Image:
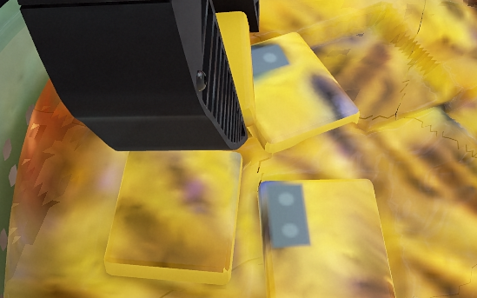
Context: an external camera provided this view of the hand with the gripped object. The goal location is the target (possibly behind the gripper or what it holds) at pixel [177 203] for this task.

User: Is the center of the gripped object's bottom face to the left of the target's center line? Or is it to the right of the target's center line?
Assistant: right
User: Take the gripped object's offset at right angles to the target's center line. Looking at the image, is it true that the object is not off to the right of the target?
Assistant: No
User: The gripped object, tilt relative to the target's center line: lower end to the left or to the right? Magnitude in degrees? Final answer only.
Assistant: 15° right
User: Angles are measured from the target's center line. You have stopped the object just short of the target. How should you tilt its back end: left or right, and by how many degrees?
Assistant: Right, 15°
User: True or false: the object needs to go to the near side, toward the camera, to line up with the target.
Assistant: True
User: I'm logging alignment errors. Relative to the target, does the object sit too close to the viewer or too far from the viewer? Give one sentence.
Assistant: It sits too far from the viewer.
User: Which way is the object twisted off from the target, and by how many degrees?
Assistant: Counterclockwise, 7°
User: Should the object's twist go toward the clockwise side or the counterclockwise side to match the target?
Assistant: clockwise
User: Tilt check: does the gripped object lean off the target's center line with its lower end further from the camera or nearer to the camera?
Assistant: nearer
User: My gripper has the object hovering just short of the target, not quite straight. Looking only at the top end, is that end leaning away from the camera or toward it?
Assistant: Away from the camera.
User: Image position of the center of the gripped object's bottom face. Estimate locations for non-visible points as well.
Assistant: (194, 82)
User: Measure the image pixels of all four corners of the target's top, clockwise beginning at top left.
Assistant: (129, 139), (243, 150), (230, 274), (102, 262)
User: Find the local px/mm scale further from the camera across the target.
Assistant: 3.1
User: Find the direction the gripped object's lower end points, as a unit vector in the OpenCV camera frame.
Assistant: [0.17, 0.63, 0.76]
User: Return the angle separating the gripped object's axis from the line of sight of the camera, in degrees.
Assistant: 48
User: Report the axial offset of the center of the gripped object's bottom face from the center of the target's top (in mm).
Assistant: 19
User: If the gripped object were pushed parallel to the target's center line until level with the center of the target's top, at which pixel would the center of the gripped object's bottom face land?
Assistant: (194, 129)
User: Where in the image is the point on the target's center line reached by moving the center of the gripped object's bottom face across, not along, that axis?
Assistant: (176, 157)
